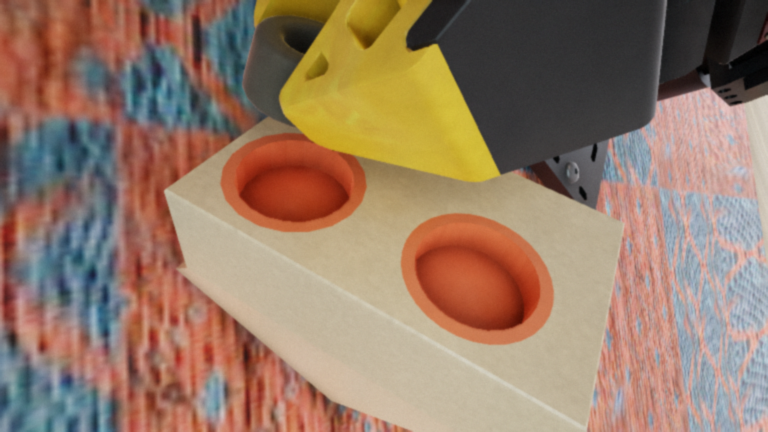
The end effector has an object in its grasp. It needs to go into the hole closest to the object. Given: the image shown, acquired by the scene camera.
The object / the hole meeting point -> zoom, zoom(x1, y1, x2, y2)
zoom(140, 0, 470, 330)
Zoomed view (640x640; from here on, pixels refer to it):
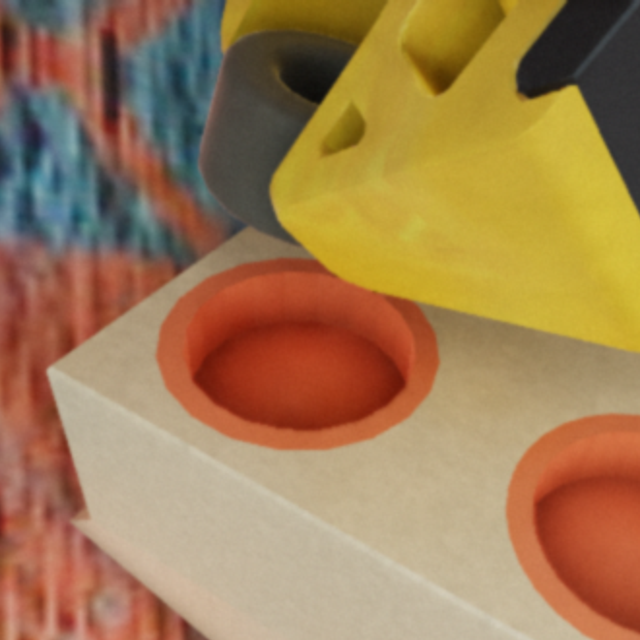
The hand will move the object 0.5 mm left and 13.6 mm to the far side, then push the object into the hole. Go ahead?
No. That move goes the wrong way. Tilt the object's tail end 10° left, pivoting on its leading end. Shift the object 0.5 mm left and 13.6 mm to the near side. Then slide it straight in.
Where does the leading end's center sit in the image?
(309, 189)
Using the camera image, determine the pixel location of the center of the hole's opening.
(302, 344)
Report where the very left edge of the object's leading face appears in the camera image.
(196, 163)
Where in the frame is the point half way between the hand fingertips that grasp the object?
(277, 160)
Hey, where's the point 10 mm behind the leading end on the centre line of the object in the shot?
(327, 112)
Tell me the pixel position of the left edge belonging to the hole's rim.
(182, 340)
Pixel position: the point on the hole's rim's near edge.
(300, 430)
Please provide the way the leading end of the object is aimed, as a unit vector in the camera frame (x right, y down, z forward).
[-0.33, 0.66, 0.67]
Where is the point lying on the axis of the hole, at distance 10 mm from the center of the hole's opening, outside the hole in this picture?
(303, 278)
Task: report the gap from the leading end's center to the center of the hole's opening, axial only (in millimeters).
12.3 mm
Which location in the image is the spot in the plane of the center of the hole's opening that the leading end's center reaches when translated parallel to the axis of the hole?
(308, 271)
